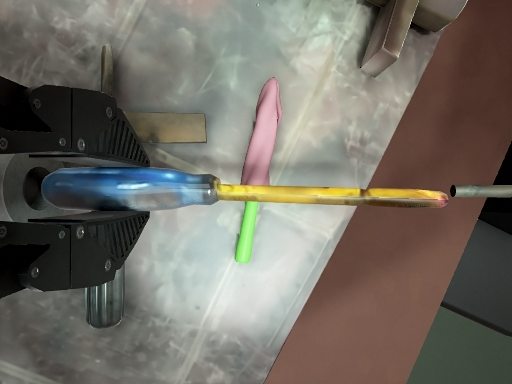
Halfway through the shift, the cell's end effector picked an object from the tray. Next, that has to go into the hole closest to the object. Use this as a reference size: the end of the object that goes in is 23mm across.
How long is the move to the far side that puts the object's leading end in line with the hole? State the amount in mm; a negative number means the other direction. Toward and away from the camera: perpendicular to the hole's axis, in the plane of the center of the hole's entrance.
4

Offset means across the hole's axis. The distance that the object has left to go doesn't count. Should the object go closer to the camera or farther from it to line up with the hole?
Farther

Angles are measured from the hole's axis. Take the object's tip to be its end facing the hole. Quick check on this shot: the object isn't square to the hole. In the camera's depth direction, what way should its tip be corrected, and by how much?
Away from the camera, 2°

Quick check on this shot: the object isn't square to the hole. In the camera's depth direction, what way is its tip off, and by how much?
Toward the camera, 2°

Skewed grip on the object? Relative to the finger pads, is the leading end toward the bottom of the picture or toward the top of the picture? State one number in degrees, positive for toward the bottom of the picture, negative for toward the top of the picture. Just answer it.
-1

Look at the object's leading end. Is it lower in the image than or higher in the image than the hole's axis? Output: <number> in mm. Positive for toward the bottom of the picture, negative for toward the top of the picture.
0
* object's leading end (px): (48, 188)
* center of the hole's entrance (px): (39, 188)
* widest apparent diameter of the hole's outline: 44 px
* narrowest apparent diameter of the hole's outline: 32 px
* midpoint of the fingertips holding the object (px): (126, 189)
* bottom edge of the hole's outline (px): (39, 210)
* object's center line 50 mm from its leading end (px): (134, 189)
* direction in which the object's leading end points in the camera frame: [-1.00, -0.02, 0.08]
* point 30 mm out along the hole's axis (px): (88, 189)
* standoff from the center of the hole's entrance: 9 mm
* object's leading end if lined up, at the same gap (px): (53, 188)
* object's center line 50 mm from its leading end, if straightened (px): (132, 189)
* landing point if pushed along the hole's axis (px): (34, 188)
